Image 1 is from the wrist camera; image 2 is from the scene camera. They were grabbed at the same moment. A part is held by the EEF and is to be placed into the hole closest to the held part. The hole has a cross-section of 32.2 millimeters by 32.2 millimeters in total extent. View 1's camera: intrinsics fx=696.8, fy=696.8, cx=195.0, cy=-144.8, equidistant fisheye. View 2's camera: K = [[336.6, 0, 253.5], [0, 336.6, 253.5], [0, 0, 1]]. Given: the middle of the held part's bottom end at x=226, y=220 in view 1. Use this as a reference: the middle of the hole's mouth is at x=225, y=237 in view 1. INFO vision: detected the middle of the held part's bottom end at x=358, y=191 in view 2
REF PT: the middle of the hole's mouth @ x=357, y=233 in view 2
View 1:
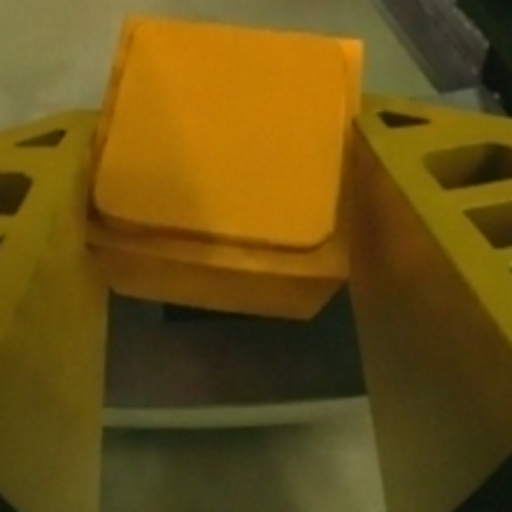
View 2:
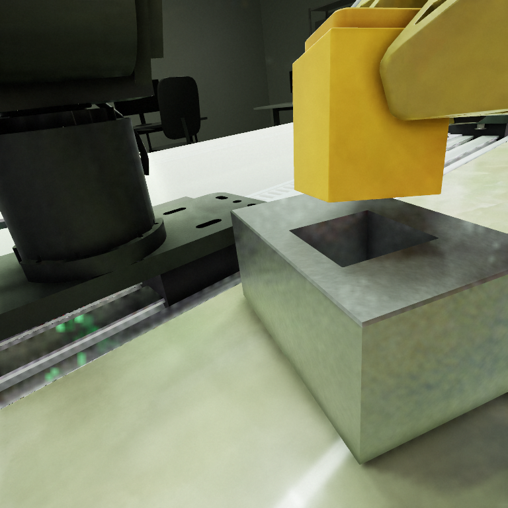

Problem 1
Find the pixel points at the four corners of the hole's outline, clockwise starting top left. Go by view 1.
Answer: x=143, y=167, x=306, y=154, x=321, y=311, x=136, y=321
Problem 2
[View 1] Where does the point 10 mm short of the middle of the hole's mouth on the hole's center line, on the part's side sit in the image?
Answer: x=219, y=218
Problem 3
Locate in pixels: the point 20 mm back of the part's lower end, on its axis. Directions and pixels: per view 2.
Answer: x=361, y=121
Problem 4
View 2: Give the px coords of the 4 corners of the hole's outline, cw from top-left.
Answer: x=288, y=230, x=367, y=210, x=439, y=238, x=342, y=267
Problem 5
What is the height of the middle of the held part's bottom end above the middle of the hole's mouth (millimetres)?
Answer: 12.9
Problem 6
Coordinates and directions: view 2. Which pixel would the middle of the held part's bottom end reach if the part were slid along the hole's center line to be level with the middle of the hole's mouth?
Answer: x=358, y=231
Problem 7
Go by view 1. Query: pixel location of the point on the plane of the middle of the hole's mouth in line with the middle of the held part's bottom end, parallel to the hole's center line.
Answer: x=234, y=244
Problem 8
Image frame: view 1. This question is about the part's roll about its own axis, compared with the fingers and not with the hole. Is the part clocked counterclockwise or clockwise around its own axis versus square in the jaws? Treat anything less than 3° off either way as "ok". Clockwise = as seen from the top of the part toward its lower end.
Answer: Clockwise
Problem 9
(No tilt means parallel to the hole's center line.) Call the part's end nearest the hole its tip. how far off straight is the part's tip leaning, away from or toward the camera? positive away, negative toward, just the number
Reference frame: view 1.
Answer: +8°
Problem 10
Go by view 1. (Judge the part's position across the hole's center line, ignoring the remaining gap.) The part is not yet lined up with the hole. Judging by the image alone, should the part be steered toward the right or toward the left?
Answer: Toward the left
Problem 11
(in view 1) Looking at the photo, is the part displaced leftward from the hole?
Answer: No
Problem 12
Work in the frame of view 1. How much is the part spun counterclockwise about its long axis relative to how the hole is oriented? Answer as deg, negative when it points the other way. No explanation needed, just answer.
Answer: -10
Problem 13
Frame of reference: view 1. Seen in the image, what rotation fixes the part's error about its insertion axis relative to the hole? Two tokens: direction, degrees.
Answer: anticlockwise 10
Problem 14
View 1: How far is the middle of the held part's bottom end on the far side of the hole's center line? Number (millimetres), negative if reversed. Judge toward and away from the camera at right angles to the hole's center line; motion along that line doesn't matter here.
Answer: -1.9
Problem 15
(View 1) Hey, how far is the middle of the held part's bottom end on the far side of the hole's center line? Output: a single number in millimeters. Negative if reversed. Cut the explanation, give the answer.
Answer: -1.9
